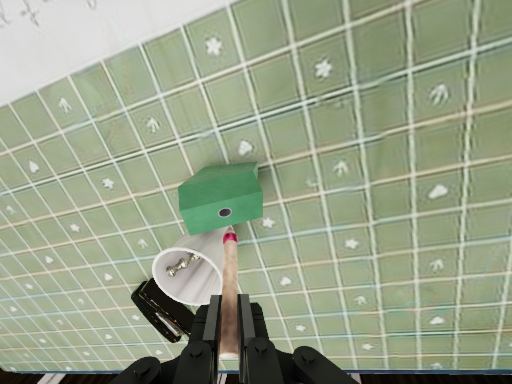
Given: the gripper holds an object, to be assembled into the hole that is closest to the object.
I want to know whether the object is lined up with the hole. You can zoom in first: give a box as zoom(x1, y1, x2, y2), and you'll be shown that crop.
zoom(150, 180, 250, 280)
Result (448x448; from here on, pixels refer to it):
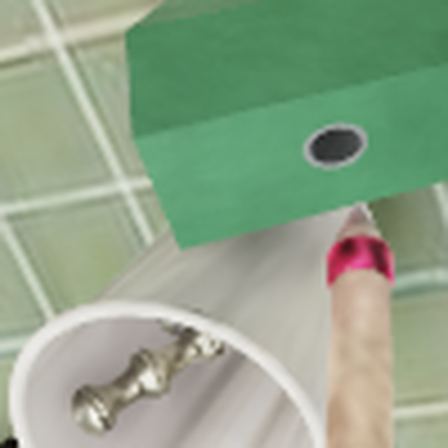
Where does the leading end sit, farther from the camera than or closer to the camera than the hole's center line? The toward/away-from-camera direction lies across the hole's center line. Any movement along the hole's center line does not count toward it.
Farther
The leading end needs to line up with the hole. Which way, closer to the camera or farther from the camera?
Closer
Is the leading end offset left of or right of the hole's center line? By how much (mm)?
1.1 mm right
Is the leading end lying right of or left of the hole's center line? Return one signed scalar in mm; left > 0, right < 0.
-1.1
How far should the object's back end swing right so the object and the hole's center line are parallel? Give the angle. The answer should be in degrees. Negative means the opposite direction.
12
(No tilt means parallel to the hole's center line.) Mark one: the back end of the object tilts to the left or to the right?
left
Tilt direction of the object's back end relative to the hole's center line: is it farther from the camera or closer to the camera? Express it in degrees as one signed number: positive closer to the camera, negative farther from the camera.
3
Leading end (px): (357, 204)
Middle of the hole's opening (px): (335, 146)
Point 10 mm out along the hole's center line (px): (346, 184)
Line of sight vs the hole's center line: 49 degrees
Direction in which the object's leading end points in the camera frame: [-0.09, -0.66, 0.74]
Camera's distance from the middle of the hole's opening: 19.1 cm
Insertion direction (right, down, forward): [-0.30, -0.66, 0.69]
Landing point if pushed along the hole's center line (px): (345, 160)
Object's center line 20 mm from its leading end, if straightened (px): (380, 290)
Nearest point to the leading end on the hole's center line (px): (347, 190)
